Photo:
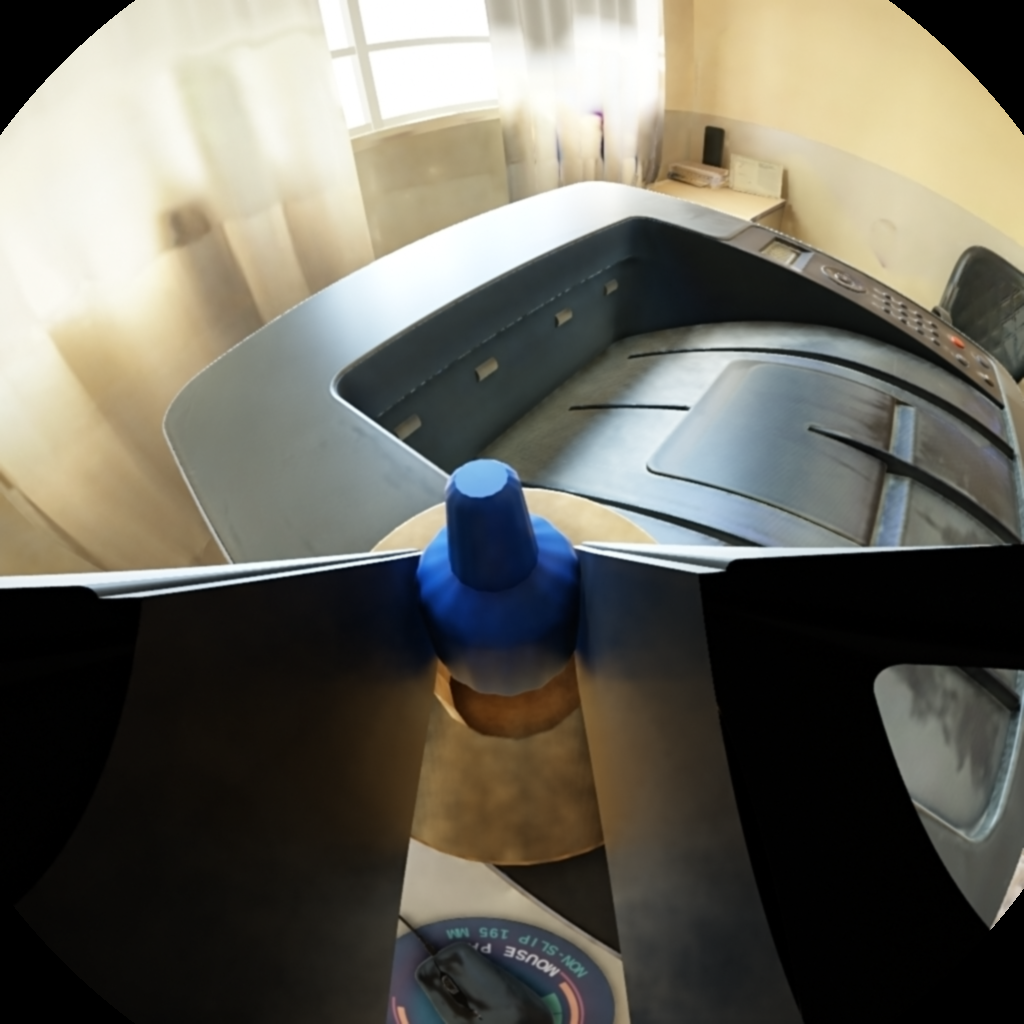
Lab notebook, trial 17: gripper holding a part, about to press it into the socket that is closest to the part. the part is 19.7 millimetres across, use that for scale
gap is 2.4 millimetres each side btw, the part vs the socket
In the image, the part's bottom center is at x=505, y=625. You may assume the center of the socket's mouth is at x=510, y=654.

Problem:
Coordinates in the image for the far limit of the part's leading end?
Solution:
x=490, y=565
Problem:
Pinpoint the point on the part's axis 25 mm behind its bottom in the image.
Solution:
x=484, y=500
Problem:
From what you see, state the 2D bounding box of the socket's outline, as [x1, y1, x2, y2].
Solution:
[428, 579, 595, 737]
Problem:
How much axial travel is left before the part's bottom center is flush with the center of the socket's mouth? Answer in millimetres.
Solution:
6.5 mm
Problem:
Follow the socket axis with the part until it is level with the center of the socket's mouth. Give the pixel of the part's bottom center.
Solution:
x=509, y=639
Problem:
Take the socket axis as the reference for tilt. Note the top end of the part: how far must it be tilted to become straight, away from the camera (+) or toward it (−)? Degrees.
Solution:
-5.4°
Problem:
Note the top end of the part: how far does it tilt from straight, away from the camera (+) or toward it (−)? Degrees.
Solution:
5.4°
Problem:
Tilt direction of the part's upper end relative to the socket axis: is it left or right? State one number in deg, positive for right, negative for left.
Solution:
+1.9
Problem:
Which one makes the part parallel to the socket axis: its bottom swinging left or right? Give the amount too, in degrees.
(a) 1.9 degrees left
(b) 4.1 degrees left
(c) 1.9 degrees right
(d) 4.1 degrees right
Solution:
c
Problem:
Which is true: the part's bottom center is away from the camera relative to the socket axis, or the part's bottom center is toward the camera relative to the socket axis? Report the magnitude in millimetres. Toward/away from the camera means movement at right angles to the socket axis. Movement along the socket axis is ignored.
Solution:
Away, 2.3 mm
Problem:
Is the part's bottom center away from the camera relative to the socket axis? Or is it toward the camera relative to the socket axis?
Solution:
Away
